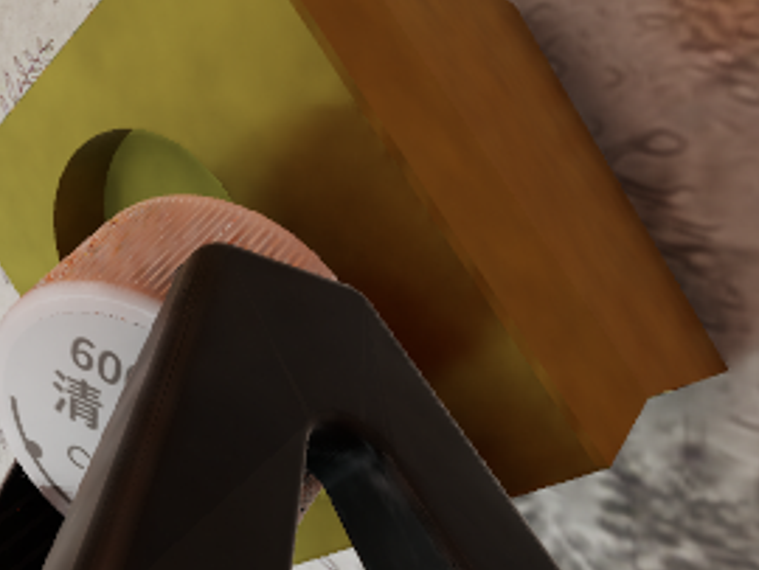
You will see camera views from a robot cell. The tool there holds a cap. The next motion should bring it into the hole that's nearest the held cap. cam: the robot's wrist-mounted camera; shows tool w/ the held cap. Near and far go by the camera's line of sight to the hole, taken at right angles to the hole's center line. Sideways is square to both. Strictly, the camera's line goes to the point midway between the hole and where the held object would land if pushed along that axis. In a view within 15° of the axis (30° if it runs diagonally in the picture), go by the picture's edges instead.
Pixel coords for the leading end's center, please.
[217, 342]

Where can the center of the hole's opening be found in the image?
[147, 258]

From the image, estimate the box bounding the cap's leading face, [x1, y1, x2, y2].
[82, 193, 372, 472]

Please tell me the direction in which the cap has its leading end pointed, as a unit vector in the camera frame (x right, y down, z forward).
[0.47, -0.46, 0.75]

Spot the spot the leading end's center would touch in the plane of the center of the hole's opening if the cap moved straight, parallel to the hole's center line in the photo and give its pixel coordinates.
[298, 289]

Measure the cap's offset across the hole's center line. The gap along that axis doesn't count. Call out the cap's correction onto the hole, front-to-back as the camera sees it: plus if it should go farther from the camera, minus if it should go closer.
+17 mm

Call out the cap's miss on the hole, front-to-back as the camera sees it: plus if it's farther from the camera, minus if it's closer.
-17 mm

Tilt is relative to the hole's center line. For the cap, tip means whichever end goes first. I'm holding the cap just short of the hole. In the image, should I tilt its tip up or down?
Down

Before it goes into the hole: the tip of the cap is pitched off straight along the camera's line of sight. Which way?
Away from the lens

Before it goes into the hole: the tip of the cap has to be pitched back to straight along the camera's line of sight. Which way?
Toward the lens
